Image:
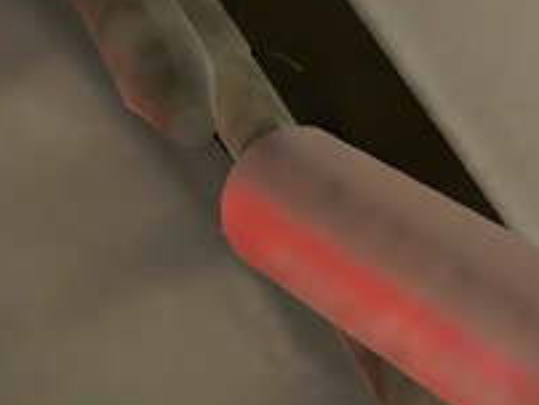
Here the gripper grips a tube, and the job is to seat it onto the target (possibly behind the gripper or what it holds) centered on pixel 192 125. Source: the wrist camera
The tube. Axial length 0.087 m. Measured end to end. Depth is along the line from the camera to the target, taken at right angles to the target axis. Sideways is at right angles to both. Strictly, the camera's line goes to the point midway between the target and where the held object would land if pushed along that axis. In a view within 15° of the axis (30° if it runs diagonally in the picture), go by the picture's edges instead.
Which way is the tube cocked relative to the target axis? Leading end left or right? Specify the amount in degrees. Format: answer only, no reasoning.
14° left

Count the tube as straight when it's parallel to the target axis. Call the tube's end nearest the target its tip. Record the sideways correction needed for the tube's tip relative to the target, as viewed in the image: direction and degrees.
Right, 14°
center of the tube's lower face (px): (290, 198)
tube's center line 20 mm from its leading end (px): (418, 277)
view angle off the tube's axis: 32°
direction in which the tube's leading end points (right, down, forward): [-0.56, -0.24, 0.80]
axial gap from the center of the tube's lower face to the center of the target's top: 17.9 mm
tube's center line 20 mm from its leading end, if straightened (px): (362, 317)
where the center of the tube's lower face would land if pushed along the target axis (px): (237, 112)
